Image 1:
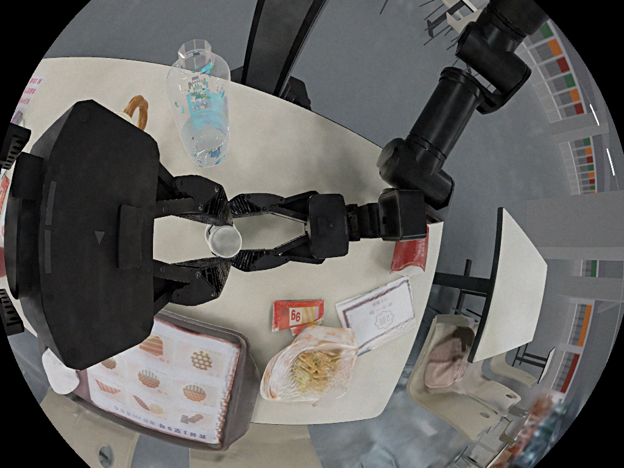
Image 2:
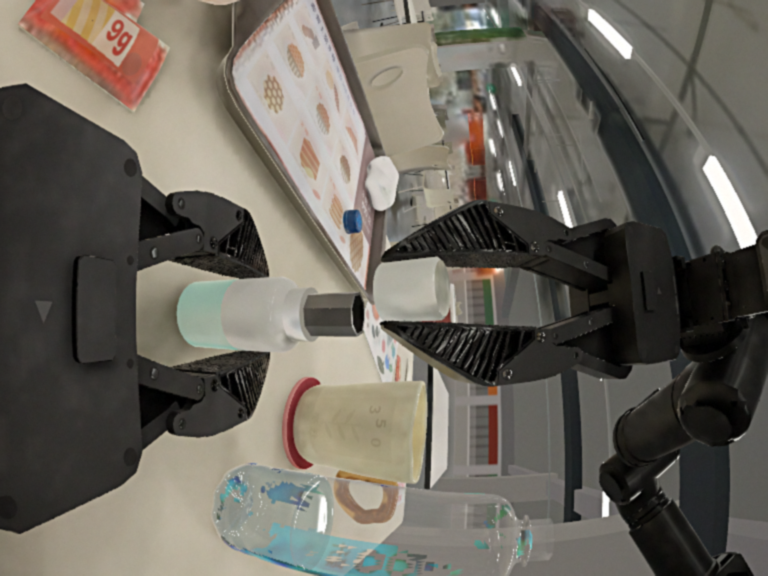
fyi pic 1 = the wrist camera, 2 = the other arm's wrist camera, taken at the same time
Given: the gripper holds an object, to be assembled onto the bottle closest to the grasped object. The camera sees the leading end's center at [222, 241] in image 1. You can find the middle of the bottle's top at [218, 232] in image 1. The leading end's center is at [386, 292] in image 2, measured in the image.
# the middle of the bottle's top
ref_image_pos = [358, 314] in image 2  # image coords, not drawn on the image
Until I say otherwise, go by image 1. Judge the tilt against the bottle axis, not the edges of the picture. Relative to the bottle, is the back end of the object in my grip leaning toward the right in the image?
Yes
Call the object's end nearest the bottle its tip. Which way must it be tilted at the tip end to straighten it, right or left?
right
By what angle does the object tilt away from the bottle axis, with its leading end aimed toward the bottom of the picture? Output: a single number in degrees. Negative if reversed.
-1
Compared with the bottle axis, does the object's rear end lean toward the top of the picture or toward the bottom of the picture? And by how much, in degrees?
down, 1 degree
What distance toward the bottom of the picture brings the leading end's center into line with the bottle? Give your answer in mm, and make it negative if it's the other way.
-9
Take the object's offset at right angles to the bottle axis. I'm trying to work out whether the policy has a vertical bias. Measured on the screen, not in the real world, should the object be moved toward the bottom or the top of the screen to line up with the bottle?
Top
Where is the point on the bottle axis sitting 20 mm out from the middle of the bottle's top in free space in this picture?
[217, 231]
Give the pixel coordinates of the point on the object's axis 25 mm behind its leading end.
[226, 241]
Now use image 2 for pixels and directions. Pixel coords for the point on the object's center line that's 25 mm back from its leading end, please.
[439, 288]
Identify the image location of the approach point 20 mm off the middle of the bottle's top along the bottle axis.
[400, 313]
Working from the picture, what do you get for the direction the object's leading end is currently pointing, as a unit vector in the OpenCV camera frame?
[-0.90, 0.08, 0.43]
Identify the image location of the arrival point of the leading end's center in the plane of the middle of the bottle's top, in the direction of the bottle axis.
[355, 293]
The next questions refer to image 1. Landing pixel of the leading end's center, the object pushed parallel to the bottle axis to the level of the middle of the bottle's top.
[222, 241]
